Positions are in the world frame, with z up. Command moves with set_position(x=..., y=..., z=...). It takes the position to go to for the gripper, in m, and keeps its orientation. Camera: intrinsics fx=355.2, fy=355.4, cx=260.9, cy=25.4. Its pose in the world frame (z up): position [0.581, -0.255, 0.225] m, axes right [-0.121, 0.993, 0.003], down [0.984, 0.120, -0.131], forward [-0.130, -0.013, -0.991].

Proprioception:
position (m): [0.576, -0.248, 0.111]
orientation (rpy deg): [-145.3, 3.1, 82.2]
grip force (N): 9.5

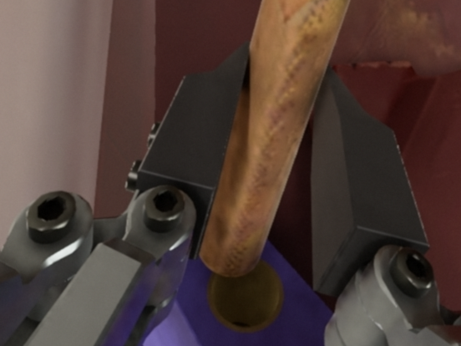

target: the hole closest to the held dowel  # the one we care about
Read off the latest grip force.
9.5 N
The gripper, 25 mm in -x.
set_position(x=0.551, y=-0.248, z=0.111)
